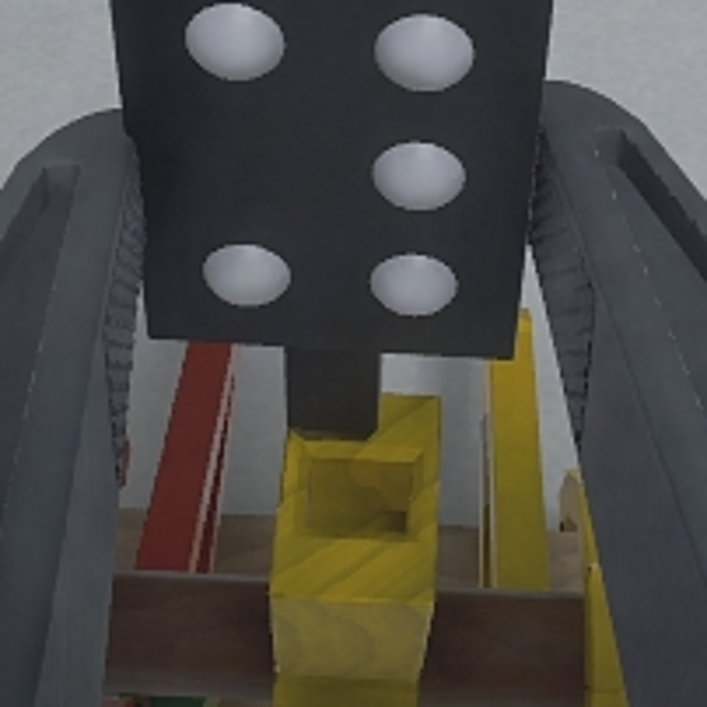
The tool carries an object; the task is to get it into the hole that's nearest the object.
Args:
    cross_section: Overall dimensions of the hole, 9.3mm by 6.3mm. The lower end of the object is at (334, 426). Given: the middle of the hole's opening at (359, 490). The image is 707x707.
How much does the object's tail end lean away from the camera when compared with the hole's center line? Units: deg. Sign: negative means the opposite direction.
13.6
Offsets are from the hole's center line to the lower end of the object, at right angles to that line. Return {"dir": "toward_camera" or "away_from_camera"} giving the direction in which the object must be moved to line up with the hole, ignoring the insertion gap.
{"dir": "toward_camera"}
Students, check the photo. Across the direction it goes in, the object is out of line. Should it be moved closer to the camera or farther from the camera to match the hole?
Closer
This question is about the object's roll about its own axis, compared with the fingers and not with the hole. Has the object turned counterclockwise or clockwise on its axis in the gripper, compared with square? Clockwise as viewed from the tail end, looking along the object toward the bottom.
Clockwise
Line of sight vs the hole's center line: 18.7°
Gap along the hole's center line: 2 mm
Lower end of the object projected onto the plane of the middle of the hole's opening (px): (334, 436)
